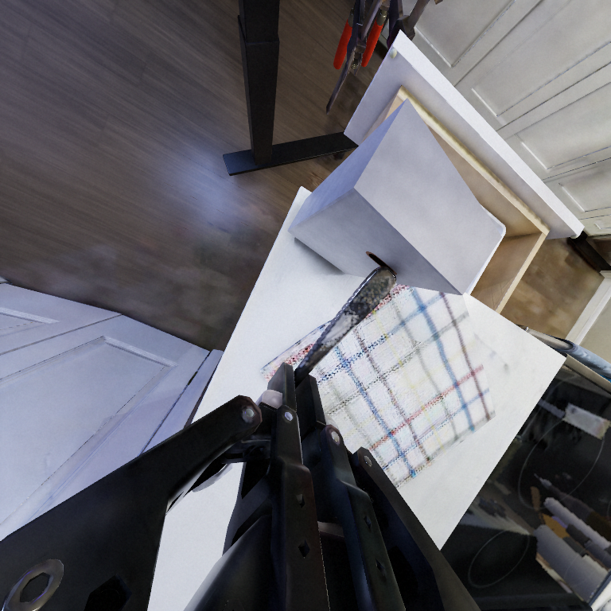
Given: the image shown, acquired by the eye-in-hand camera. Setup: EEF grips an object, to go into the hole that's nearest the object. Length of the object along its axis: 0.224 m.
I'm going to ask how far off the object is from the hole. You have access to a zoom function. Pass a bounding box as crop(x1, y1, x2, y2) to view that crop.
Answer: crop(310, 230, 460, 380)
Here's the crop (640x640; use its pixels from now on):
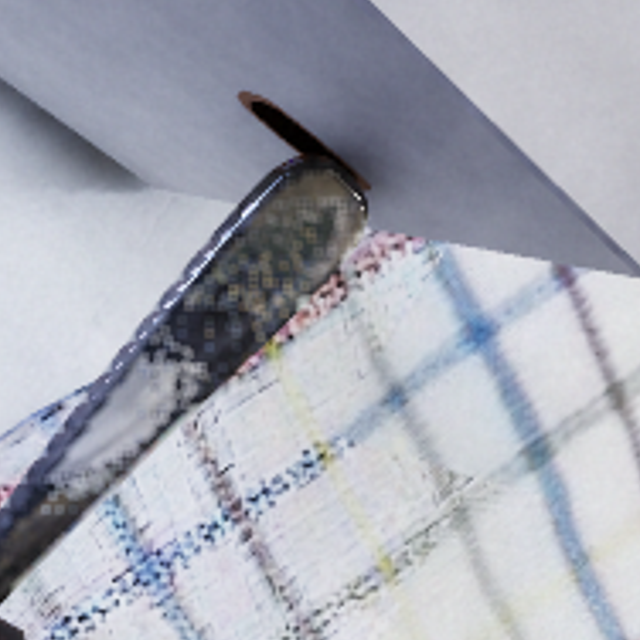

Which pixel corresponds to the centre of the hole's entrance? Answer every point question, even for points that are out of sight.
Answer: x=304, y=143

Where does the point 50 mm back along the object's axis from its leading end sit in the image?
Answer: x=111, y=435

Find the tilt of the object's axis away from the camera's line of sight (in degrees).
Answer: 77°

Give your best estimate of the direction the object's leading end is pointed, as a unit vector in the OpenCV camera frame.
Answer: [0.63, -0.76, -0.18]

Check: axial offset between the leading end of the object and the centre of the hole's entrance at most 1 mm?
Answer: Yes

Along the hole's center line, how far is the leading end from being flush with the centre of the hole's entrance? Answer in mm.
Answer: 0.9 mm

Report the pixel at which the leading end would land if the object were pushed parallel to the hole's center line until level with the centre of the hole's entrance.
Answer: x=351, y=167

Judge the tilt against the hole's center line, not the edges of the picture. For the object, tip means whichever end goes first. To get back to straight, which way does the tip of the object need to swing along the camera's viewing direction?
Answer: Away from the camera

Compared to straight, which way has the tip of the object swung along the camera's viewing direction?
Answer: Toward the camera

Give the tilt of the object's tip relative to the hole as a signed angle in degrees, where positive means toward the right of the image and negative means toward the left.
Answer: +10°

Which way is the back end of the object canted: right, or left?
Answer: It's canted left.
